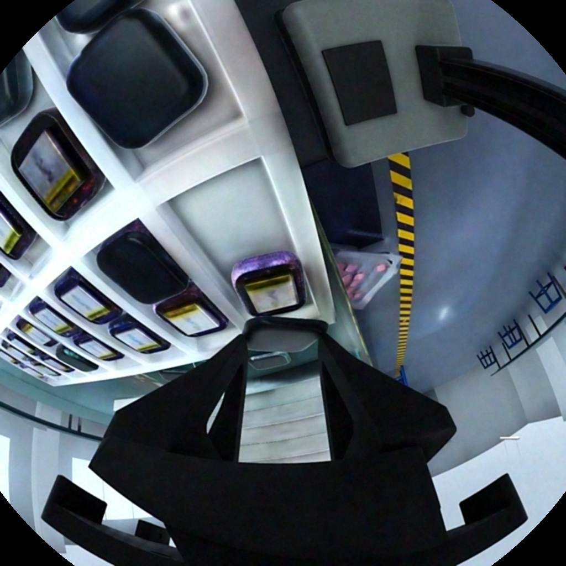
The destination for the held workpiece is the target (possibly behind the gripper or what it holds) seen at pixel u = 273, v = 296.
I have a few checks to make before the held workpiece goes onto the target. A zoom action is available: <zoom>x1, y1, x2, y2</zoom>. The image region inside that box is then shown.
<zoom>210, 250, 350, 390</zoom>
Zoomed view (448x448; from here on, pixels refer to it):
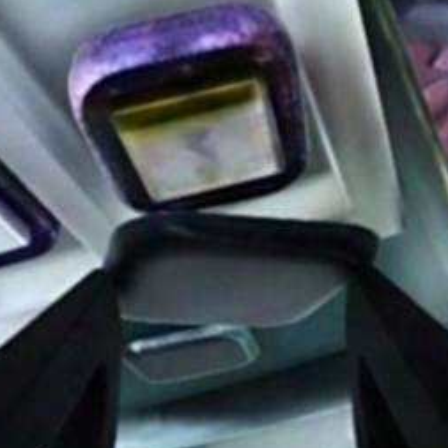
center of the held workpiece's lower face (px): (227, 271)
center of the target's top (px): (203, 148)
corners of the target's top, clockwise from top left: (105, 116), (263, 77), (288, 175), (153, 206)
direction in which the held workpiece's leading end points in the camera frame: [-0.02, -0.86, 0.50]
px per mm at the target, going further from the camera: 3.4
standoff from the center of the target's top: 27 mm
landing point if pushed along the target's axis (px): (204, 136)

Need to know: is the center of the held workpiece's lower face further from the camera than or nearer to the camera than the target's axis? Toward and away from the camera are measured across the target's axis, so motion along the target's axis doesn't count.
nearer

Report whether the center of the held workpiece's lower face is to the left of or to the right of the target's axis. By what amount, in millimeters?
0 mm

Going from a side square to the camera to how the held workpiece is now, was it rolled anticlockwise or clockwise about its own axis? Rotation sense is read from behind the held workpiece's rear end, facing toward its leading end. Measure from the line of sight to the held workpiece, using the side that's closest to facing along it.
clockwise

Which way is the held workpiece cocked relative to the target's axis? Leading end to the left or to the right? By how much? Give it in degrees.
right, 8°

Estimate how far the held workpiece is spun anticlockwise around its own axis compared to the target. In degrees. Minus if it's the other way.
-24

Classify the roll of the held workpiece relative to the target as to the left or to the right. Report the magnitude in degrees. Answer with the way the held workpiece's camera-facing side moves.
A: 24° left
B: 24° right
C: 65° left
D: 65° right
B

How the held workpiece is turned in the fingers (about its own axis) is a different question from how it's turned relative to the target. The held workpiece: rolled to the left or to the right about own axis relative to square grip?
right

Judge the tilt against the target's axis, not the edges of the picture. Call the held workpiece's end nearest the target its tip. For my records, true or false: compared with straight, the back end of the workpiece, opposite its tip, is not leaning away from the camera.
False

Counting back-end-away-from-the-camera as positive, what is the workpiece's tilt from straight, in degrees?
10 degrees
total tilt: 13°
